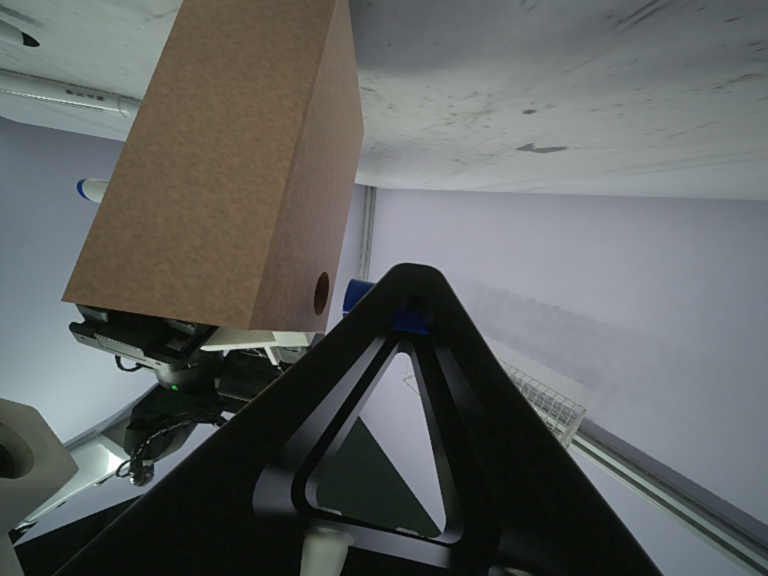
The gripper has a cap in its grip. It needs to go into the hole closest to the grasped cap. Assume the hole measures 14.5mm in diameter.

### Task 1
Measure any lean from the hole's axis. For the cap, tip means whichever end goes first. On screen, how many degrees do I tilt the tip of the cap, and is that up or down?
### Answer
2.7°, down

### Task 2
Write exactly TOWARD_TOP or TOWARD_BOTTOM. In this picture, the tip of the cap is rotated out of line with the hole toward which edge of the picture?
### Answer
TOWARD_TOP

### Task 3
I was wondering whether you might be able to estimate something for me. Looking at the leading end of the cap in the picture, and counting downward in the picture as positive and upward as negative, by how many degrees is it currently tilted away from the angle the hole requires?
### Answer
-2.7°

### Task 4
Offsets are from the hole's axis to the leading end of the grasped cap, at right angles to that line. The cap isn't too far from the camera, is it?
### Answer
Yes, it is.

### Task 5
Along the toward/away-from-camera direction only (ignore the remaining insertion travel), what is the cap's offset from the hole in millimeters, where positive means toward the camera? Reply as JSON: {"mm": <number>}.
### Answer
{"mm": -1.8}

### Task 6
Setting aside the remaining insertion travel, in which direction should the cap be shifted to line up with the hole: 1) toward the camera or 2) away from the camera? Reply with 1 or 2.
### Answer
1
